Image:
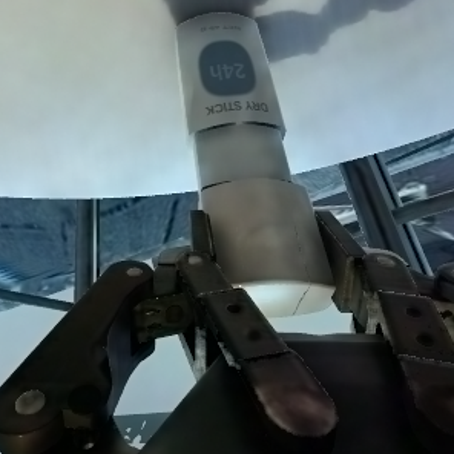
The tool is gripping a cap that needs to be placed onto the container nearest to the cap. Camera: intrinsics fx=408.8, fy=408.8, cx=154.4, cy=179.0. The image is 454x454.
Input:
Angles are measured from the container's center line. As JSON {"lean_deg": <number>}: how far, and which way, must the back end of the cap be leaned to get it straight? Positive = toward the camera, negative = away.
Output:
{"lean_deg": -12}
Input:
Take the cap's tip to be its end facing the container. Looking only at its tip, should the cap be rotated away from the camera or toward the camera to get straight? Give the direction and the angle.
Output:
Toward the camera, 12°
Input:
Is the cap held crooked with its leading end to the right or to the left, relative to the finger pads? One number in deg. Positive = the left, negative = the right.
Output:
1
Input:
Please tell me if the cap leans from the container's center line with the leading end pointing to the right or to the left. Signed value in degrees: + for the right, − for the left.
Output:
1
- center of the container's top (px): (245, 193)
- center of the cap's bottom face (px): (251, 201)
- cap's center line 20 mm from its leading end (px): (258, 241)
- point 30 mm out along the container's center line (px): (258, 260)
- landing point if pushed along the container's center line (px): (249, 192)
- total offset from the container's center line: 2 mm
